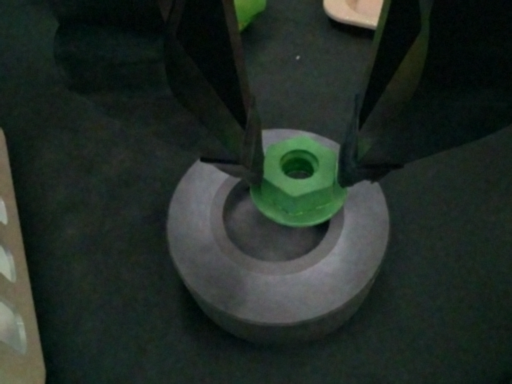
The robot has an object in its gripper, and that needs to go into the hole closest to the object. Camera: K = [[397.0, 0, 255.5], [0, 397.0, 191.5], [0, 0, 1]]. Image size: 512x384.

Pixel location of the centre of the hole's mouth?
(276,211)
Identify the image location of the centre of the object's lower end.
(298,186)
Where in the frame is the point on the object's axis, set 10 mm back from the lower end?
(298,168)
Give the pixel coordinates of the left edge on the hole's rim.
(222,212)
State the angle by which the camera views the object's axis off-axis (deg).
37 deg
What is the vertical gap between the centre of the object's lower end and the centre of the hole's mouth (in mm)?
2.0 mm
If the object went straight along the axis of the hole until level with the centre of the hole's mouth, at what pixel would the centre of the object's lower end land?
(298,189)
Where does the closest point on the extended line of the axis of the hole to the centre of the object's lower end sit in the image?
(275,208)
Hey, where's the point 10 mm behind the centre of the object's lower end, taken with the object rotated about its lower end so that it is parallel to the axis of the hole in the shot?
(298,170)
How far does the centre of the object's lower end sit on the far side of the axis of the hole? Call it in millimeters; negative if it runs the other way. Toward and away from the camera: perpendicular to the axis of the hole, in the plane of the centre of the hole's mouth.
9.1
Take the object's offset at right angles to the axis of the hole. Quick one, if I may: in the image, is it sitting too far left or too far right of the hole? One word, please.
right
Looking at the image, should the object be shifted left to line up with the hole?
Yes
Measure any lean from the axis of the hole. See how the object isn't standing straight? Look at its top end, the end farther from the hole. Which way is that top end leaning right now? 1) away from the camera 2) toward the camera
1
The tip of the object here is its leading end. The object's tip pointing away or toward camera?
toward
